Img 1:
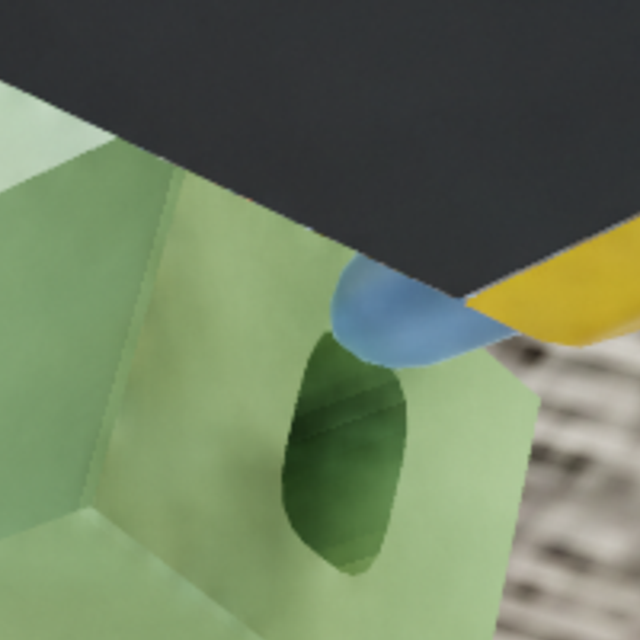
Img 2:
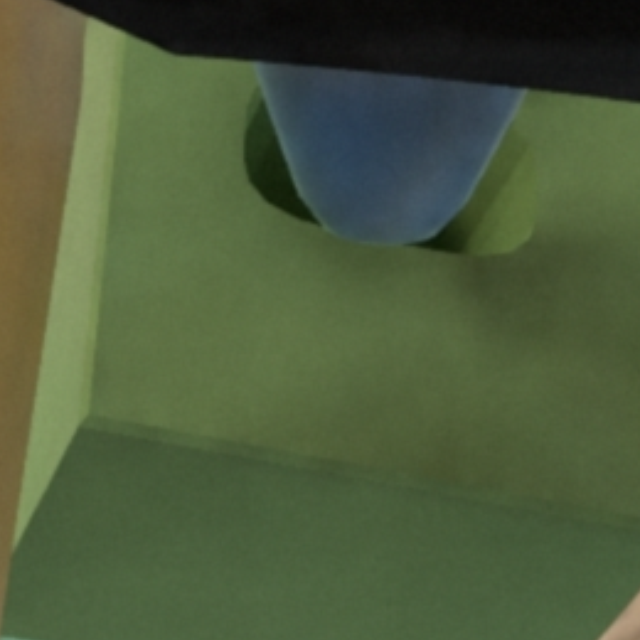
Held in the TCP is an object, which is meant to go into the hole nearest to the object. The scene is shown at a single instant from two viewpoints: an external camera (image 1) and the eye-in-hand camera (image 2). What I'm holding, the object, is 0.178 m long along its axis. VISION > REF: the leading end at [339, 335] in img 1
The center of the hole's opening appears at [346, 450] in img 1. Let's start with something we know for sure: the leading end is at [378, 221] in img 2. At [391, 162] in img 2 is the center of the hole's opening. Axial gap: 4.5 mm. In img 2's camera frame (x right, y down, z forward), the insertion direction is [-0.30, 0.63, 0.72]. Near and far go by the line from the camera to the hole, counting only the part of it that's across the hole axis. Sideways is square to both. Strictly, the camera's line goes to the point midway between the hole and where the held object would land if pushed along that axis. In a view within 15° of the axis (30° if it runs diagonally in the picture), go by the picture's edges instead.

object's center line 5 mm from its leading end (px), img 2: [384, 151]
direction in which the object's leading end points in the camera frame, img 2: [-0.04, 0.70, 0.72]
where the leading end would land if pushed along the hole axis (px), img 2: [347, 273]
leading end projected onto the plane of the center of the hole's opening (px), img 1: [276, 359]
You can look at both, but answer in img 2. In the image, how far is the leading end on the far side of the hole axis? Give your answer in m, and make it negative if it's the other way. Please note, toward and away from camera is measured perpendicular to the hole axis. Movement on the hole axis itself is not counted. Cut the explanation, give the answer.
-0.0064
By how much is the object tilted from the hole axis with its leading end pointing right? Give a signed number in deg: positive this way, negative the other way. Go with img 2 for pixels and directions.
15
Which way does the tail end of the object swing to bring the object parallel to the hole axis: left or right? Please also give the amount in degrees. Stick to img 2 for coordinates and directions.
right, 15°
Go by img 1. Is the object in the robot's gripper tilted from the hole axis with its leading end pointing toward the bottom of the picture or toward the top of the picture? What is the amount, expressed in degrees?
down, 8°
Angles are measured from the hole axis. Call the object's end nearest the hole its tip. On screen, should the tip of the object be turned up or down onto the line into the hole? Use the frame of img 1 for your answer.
up
